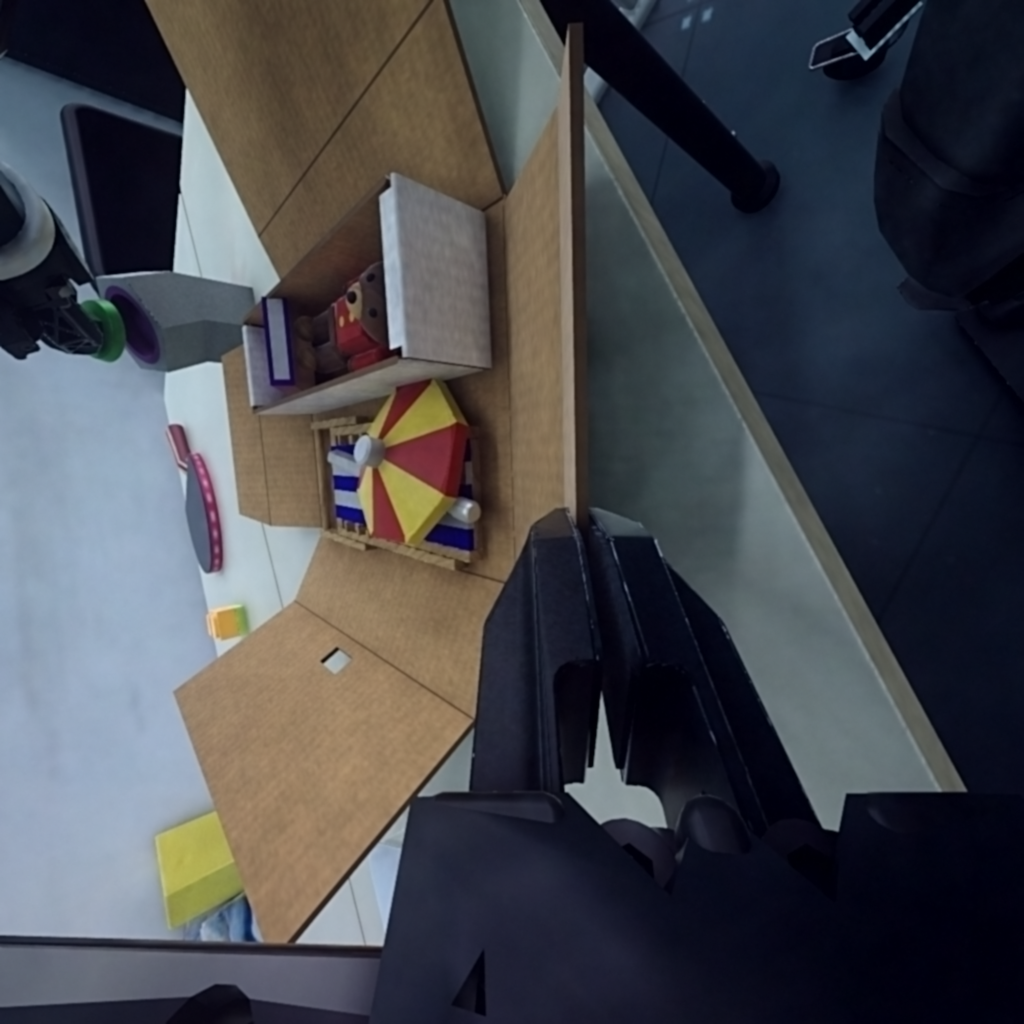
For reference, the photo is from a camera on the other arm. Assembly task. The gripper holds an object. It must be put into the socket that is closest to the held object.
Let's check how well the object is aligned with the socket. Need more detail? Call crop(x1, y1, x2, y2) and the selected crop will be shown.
crop(60, 270, 170, 380)
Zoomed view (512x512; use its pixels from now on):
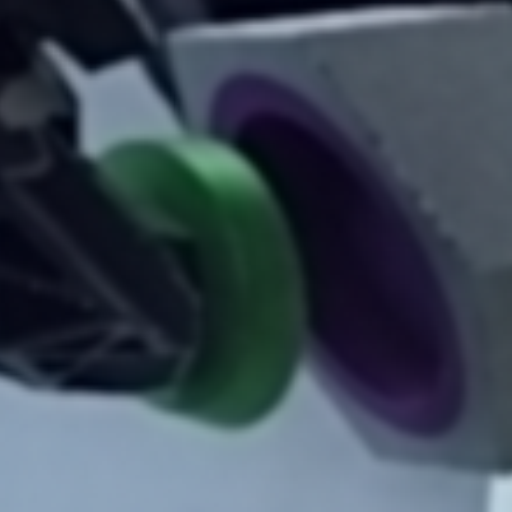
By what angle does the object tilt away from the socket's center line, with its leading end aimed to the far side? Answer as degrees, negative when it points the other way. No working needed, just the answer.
11
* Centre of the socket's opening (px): [337, 263]
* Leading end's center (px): [211, 286]
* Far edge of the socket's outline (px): [273, 275]
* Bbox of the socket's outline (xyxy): [234, 111, 440, 405]
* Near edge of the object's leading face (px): [307, 278]
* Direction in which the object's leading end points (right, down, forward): [0.31, -0.20, 0.93]
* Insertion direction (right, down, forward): [0.45, -0.50, 0.74]
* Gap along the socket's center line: 16.7 mm
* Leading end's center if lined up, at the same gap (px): [219, 285]
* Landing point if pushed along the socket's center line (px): [330, 263]
